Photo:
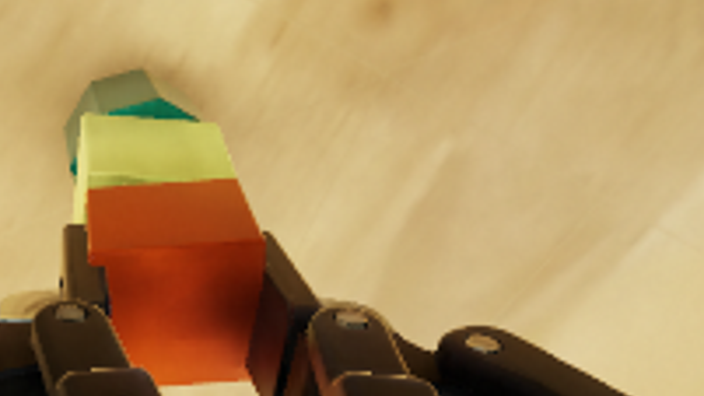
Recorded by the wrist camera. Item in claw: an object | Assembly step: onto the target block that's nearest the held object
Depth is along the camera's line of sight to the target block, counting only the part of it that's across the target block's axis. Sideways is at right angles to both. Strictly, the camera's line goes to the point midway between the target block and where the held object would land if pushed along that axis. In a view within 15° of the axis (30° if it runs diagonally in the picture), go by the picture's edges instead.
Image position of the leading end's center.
(162, 247)

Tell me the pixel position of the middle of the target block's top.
(156, 236)

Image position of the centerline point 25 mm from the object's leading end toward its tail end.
(180, 310)

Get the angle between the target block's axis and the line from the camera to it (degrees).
24°

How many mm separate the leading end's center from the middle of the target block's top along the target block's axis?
6.1 mm

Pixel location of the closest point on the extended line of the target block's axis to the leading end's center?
(160, 247)

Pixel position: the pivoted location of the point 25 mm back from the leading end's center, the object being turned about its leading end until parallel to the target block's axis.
(182, 299)

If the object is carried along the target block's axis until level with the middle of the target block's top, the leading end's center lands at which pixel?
(158, 236)

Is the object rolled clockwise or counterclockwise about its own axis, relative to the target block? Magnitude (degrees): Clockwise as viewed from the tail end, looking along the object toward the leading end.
counterclockwise, 9°

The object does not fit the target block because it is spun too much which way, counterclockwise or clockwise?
counterclockwise

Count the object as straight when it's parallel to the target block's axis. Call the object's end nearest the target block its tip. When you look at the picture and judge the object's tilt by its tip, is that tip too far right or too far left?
The tip is too far right.

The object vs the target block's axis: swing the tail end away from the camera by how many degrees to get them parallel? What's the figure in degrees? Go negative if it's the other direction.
-5

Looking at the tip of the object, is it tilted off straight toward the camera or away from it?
Toward

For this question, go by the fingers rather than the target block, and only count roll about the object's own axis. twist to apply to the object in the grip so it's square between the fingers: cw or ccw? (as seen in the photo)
cw

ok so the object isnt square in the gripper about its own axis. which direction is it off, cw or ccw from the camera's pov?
ccw
